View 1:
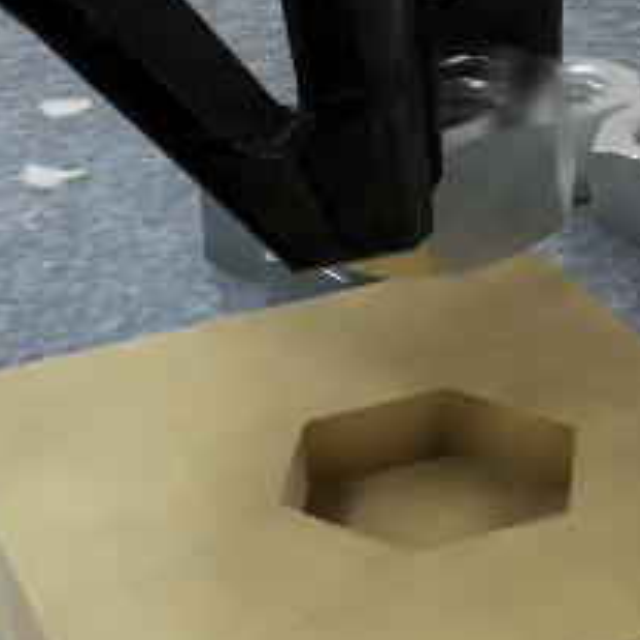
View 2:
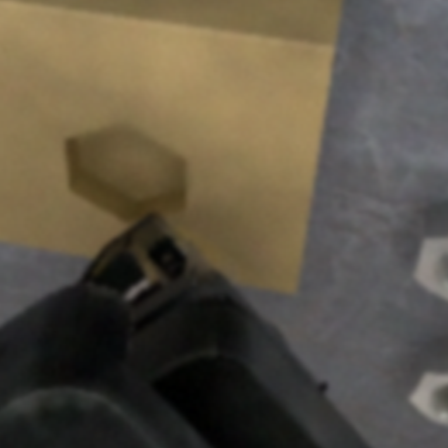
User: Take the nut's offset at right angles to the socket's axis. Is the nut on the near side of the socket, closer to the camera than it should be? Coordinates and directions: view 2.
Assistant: No
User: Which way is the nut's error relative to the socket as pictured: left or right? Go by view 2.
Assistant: Right
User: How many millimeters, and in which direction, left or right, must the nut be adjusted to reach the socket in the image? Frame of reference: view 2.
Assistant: 17.4 mm, left
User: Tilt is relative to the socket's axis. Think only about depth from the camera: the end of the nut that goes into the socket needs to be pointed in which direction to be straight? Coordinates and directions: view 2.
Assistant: Toward the camera
